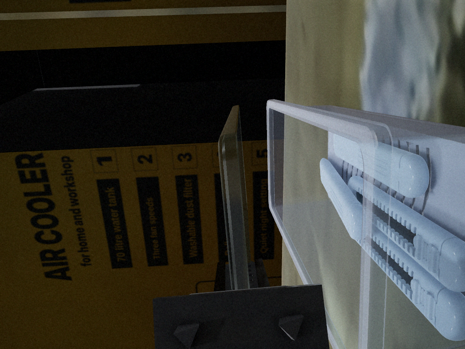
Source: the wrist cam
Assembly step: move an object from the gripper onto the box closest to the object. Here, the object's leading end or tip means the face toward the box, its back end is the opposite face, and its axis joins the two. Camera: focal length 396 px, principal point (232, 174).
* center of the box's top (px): (293, 189)
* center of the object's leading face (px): (244, 190)
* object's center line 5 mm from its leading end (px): (238, 191)
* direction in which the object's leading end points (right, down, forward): [1.00, -0.08, -0.04]
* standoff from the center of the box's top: 3.57 cm
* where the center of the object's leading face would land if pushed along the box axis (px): (292, 188)

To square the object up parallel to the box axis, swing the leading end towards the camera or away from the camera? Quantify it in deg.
away, 4.2°

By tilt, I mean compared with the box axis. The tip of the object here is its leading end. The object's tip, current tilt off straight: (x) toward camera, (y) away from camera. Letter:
x

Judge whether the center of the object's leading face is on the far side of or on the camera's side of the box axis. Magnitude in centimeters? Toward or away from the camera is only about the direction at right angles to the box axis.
Hard to tell from this view: somewhere between 0.20 cm to the camera's side and 1.50 cm to the far side. I'd look again from closer, or from another side.
